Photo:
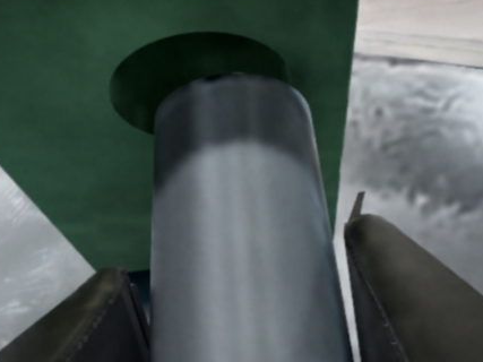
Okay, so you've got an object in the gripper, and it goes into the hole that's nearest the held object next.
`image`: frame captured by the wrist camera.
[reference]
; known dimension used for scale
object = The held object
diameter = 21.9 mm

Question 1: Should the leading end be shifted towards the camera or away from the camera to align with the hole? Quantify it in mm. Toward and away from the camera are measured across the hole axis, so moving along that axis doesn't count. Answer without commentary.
0.3 mm towards
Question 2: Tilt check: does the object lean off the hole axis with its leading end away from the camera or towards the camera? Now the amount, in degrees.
6° away
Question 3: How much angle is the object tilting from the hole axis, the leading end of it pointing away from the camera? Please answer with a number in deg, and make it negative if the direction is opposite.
6
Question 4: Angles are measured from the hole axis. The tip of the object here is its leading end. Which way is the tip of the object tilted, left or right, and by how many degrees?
Right, 2 degrees
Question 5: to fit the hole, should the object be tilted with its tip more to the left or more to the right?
left
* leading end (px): (233, 120)
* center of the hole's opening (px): (202, 92)
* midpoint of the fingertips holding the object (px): (245, 283)
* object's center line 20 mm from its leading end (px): (242, 246)
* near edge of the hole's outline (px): (194, 32)
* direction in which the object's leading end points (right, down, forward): [-0.10, -0.80, 0.60]
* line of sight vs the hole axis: 54°
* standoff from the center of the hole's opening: 5.0 mm
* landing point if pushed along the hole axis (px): (229, 91)
